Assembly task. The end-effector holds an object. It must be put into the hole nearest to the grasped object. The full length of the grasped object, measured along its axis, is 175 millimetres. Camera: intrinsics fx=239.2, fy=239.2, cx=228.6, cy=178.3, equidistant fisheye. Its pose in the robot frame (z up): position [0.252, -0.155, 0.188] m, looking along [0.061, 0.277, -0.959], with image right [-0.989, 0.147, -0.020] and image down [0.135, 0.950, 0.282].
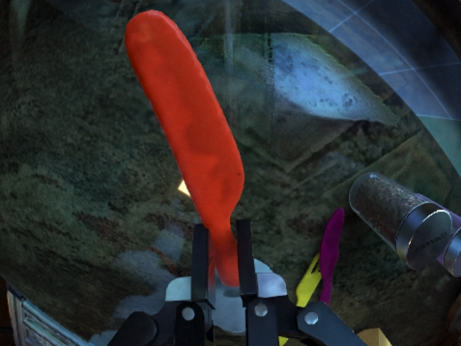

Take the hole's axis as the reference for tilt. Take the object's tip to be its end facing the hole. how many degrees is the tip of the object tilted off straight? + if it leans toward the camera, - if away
+2°
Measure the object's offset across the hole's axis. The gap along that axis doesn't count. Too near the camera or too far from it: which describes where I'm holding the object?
Too far from it.
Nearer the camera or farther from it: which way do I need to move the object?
Nearer the camera.
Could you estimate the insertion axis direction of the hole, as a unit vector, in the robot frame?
[0.00, 0.85, -0.52]
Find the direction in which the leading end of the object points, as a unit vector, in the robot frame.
[0.01, 0.87, -0.48]
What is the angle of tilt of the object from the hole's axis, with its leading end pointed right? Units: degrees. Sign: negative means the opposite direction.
-1
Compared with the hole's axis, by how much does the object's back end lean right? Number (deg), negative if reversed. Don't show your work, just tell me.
+1
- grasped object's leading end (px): [236, 285]
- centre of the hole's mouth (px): [238, 292]
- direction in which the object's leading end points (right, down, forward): [0.13, 0.70, 0.71]
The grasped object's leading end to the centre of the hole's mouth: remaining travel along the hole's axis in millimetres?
Hard to tell at this size: about 0 to 7 mm. A closer look would help.
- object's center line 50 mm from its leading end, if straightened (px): [227, 261]
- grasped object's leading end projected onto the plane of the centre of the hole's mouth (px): [237, 287]
